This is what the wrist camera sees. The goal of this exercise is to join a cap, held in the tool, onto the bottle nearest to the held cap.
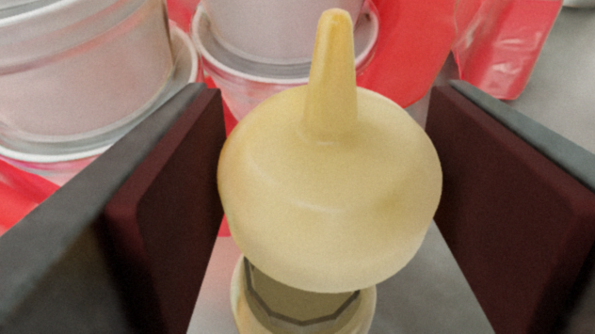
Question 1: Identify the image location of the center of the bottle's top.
[304, 260]

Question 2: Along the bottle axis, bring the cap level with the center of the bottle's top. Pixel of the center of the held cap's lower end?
[318, 259]

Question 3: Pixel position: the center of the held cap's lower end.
[325, 199]

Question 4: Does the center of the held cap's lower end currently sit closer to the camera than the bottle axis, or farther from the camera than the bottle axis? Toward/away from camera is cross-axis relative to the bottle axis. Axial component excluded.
Farther

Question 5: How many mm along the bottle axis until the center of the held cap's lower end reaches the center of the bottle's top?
36.6 mm

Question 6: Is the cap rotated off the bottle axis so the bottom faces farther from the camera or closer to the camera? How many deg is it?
Closer, 7°

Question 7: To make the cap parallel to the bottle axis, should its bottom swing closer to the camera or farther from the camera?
Farther

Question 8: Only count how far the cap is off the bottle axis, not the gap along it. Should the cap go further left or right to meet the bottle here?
left

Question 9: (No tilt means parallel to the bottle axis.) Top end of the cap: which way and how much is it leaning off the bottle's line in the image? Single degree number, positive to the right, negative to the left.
-2°

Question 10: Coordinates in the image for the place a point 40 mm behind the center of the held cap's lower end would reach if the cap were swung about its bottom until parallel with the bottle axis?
[345, 42]
